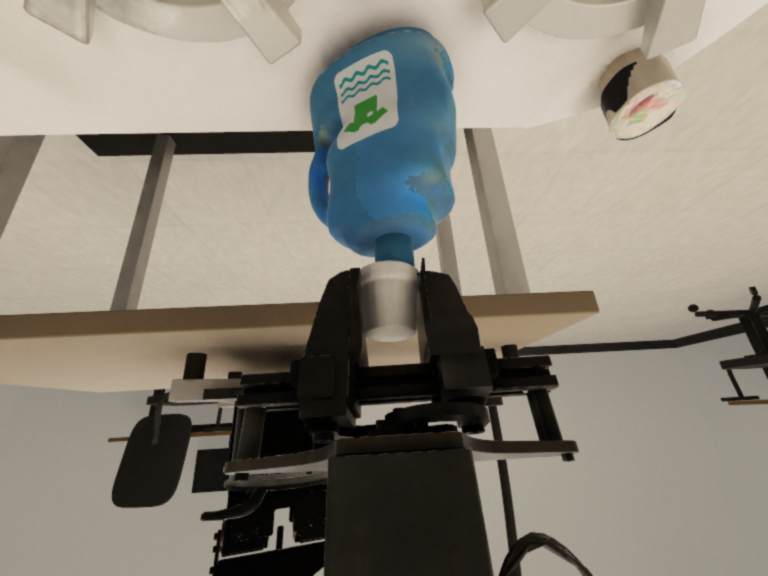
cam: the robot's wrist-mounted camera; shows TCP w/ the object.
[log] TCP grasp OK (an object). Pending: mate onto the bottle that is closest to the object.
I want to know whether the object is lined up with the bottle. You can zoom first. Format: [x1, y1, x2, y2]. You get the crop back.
[320, 250, 430, 360]
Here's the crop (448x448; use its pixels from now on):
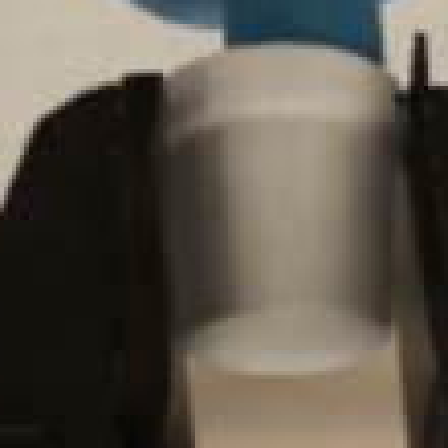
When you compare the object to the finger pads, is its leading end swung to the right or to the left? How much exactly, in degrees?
1° right
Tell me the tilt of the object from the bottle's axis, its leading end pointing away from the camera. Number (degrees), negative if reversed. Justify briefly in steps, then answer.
Leading end at (275, 106)
20 mm back along its center line: (284, 302)
If it were straight, that would be at (288, 307)
The difference has a component of 4.6 px nearer to the camera
At about 2.87 px/mm, that's 4.6 / 2.87 = 1.6 mm
Its rear end leans asin(1.6 / 20) = 5° that way, so its leading end points further from the camera
Answer: 5
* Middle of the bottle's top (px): (306, 81)
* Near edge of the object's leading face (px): (269, 40)
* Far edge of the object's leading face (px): (280, 162)
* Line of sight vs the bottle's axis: 65°
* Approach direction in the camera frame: [-0.06, -0.93, 0.37]
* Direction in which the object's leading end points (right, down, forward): [-0.04, -0.90, 0.44]
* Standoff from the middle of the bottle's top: 1.7 mm
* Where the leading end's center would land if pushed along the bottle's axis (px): (274, 90)
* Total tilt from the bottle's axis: 5°
